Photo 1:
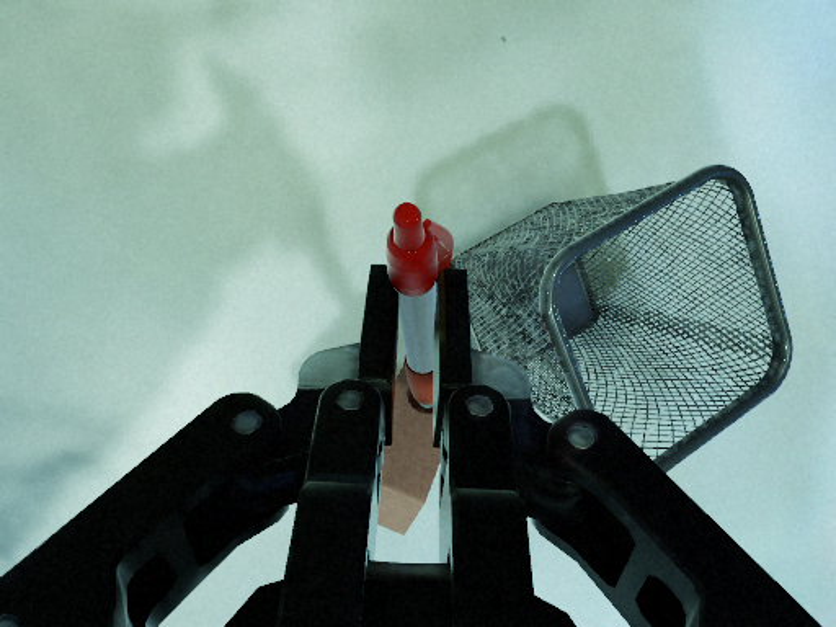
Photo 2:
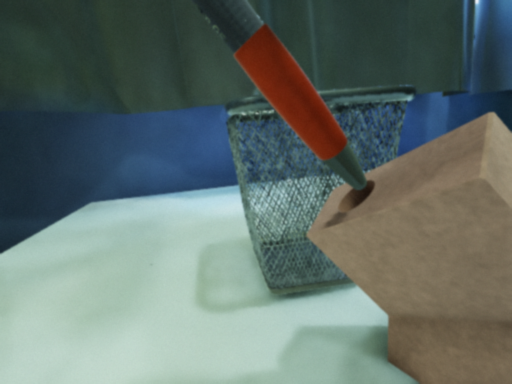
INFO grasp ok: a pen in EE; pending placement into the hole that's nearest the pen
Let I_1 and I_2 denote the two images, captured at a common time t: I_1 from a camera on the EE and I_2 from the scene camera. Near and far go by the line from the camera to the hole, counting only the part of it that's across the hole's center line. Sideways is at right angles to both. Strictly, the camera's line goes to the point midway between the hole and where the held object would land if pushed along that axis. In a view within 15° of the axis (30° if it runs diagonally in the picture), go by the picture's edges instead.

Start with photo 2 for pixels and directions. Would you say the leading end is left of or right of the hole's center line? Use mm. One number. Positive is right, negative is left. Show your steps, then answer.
Leading end at (361, 185), hole at (355, 196)
Gap along the axis ≈ 1.9 mm
Pushed straight in, it lands at (365, 189)
Its miss has a component of 11.4 px right
Scale that way ≈ 3.13 px/mm
Offset = 11.4 / 3.13 = 3.6 mm
So: 3.6
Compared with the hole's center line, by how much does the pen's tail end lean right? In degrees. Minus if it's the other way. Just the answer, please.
5
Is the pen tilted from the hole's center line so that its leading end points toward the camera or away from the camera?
Away
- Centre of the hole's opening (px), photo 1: (426, 395)
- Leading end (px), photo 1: (427, 402)
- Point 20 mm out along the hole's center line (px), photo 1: (437, 372)
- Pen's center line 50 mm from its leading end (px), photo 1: (423, 362)
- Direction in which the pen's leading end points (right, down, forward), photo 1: [0.04, 0.36, 0.93]
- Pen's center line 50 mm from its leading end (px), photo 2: (262, 57)
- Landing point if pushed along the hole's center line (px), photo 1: (426, 404)
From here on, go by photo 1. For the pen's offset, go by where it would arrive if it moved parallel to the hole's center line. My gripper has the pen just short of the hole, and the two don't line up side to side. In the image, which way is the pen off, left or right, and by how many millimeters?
Right, 1.5 mm
